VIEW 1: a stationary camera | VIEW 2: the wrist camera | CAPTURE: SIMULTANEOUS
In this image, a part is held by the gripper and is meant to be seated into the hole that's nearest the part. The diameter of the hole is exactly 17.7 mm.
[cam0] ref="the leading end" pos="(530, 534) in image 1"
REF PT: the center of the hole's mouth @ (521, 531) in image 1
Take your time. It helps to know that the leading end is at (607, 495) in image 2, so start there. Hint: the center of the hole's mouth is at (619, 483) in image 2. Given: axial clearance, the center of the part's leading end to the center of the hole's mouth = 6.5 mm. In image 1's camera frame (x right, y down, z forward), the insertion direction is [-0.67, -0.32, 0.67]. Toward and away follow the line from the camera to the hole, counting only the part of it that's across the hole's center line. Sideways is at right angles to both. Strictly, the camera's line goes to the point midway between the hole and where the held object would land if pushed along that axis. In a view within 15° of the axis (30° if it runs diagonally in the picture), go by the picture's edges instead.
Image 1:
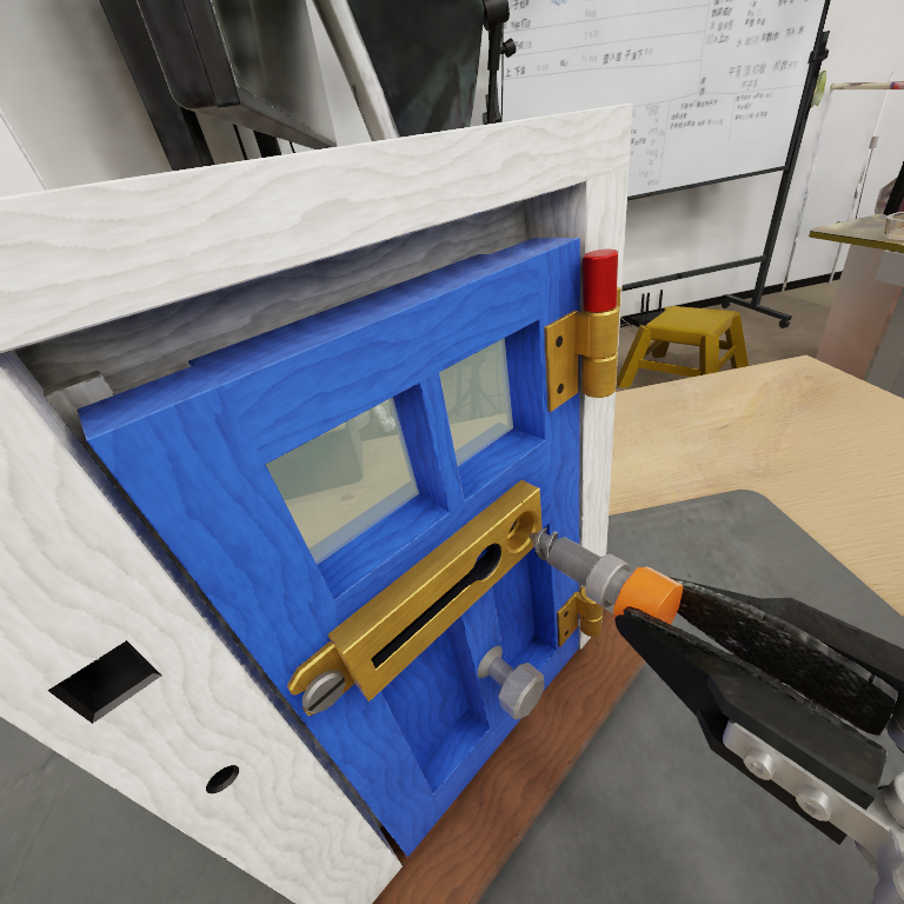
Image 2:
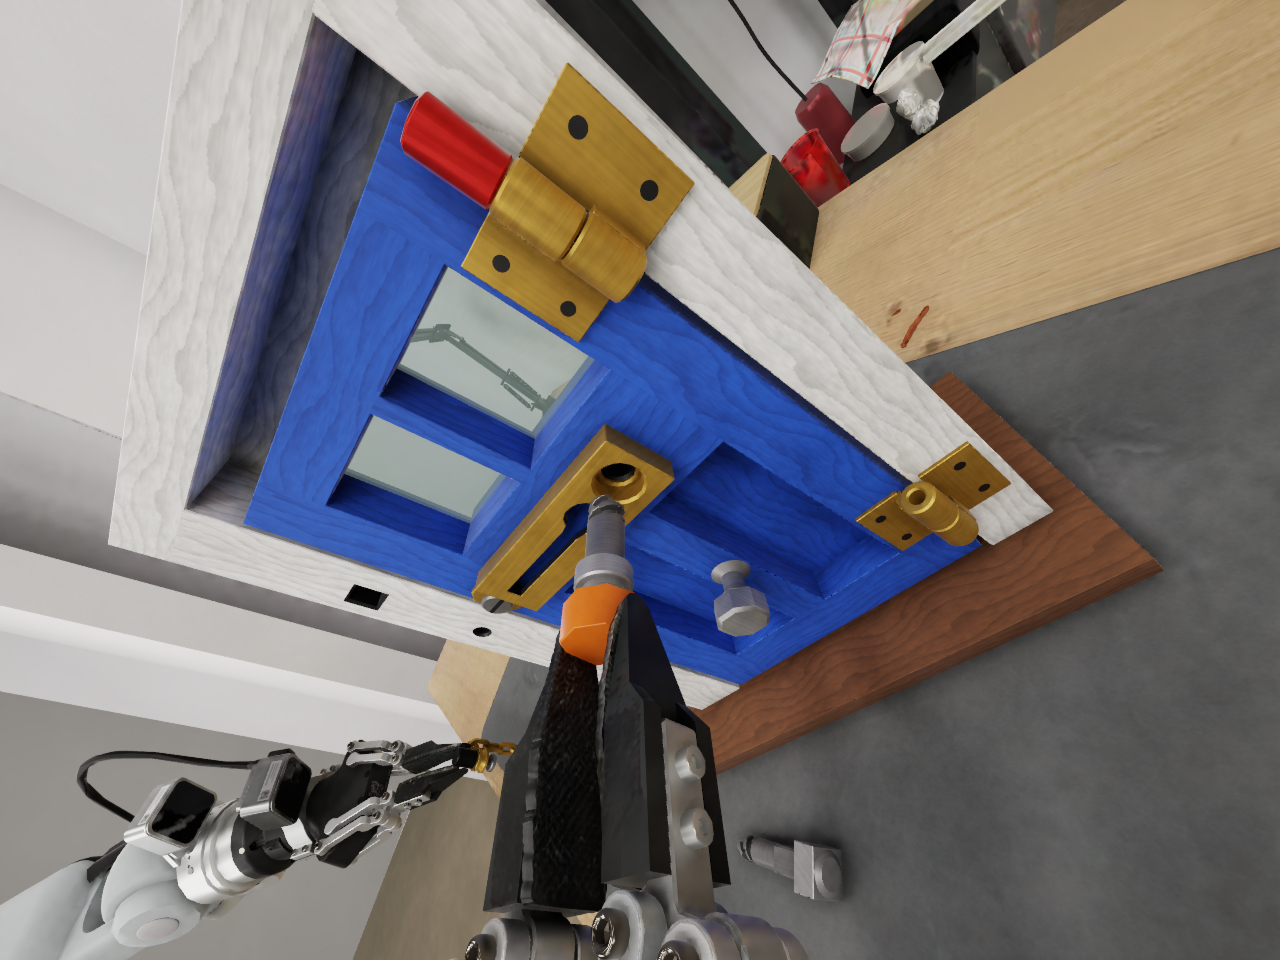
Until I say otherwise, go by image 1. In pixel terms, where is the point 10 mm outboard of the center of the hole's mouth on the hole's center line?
(541, 542)
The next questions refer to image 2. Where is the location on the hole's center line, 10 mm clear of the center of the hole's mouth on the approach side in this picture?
(620, 503)
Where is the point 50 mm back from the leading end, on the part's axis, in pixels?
(602, 627)
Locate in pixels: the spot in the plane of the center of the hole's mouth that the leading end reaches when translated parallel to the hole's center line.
(606, 482)
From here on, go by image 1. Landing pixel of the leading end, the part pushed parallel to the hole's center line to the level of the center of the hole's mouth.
(517, 527)
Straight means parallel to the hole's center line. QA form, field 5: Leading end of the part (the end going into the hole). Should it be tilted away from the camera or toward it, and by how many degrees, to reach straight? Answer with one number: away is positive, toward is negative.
-3.2°
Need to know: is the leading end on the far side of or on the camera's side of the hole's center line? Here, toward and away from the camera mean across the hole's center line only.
camera's side
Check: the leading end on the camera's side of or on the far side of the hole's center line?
camera's side
